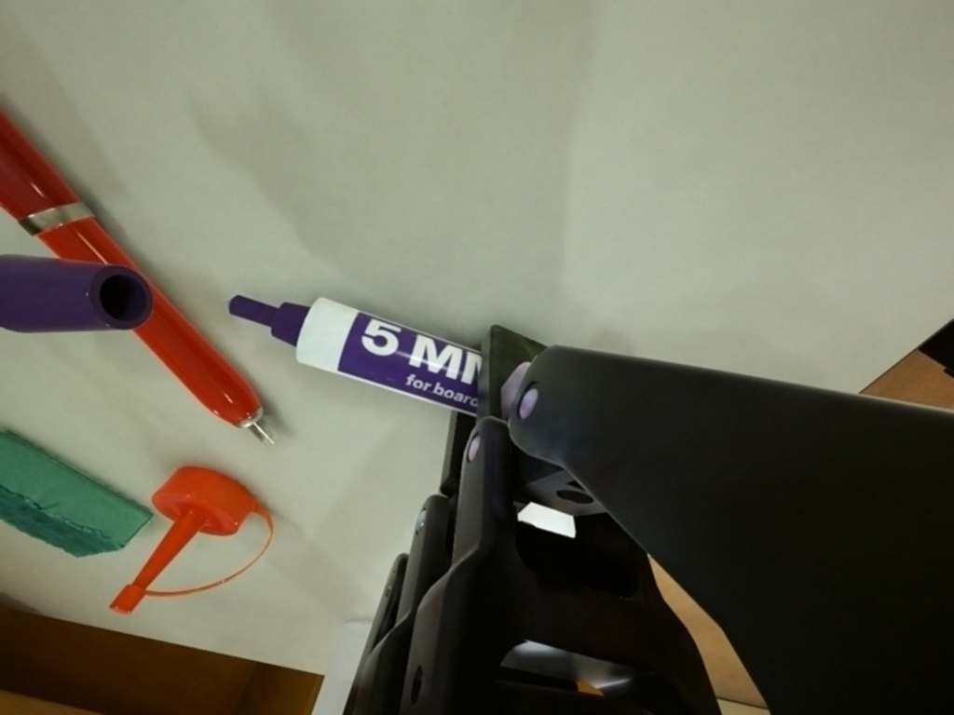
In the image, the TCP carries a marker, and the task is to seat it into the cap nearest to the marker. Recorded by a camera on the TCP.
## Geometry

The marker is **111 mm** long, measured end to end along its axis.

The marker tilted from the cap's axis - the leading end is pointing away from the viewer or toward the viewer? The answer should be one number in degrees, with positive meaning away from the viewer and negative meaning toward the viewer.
-11
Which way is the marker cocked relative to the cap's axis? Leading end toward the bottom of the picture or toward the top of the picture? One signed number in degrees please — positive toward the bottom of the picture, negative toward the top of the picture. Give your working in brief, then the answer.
Leading end at (226, 301)
50 mm back along its center line: (429, 368)
If it were straight, that would be at (439, 310)
The difference has a component of 61.4 px toward the bottom of the picture
At about 3.94 px/mm, that's 61.4 / 3.94 = 15.6 mm
Its tail end leans asin(15.6 / 50) = 18° that way, so its leading end points toward the top of the picture
So: -18
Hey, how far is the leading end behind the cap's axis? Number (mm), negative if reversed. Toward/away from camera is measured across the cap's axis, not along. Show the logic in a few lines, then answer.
Leading end at (226, 301), cap at (124, 298)
Gap along the axis ≈ 27.0 mm
Pushed straight in, it lands at (108, 297)
Its miss has a component of 16.0 px toward the viewer
Scale that way ≈ 4.35 px/mm
Offset = 16.0 / 4.35 = 3.7 mm
So: -3.7
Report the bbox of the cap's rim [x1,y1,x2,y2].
[99, 274, 146, 321]
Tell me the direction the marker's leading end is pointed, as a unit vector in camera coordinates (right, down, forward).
[-0.92, -0.32, -0.24]
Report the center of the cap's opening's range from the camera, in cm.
12.0 cm
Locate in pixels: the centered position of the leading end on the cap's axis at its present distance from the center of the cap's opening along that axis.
(236, 302)
